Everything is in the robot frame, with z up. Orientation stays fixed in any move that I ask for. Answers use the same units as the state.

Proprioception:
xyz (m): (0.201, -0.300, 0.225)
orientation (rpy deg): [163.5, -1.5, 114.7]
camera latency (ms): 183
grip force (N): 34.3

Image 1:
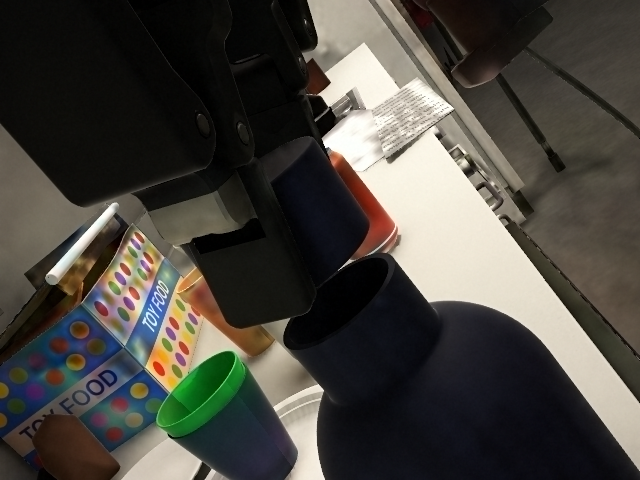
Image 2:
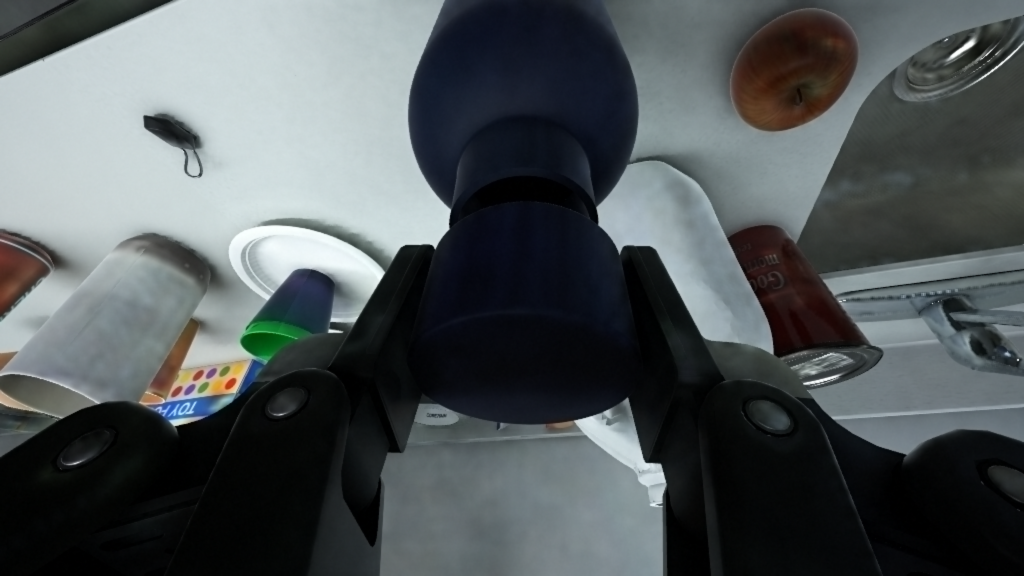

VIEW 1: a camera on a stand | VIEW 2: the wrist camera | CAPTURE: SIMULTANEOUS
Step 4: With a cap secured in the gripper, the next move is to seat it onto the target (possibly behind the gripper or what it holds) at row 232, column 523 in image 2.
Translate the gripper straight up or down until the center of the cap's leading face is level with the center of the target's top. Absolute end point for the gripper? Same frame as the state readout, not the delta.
(0.201, -0.300, 0.212)
